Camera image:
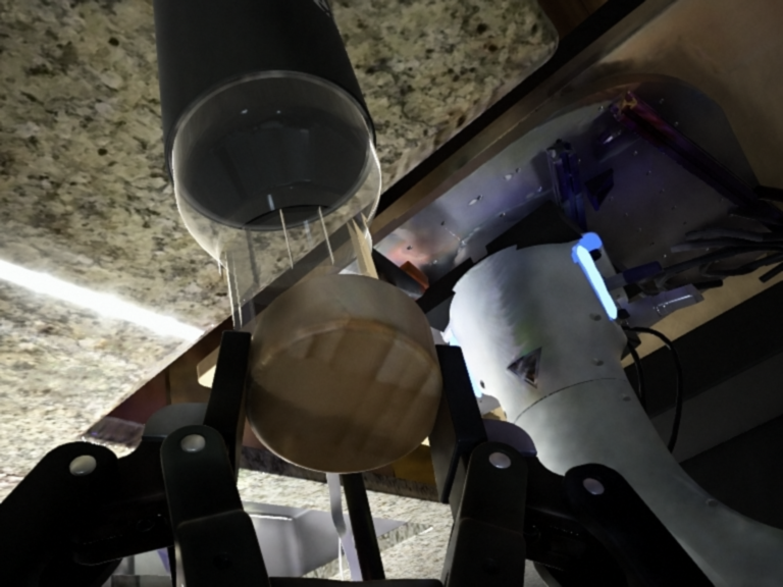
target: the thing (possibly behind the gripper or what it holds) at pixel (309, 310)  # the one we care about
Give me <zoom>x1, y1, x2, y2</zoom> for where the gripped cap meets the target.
<zoom>170, 170, 490, 490</zoom>
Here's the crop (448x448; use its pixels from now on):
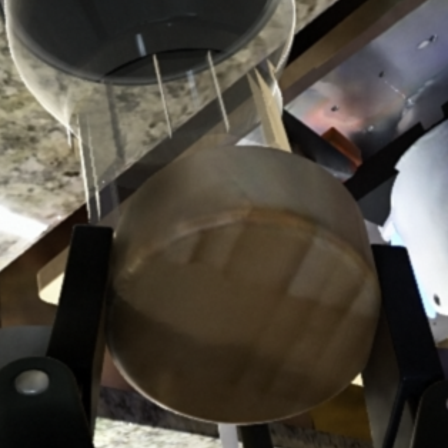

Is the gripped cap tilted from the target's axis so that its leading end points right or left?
right

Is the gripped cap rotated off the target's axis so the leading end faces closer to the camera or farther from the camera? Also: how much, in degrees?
farther, 22°

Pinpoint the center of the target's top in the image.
[194, 196]

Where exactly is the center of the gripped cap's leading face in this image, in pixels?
[242, 251]

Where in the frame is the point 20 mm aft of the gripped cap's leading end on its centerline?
[244, 320]

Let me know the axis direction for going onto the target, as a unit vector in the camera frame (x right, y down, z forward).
[-0.25, -0.78, 0.57]

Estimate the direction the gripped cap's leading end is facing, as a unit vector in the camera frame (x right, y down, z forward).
[-0.08, -0.54, 0.84]

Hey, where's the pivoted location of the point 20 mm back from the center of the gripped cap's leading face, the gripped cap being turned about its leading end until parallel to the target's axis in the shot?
[265, 341]

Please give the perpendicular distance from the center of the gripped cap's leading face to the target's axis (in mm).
6.9 mm
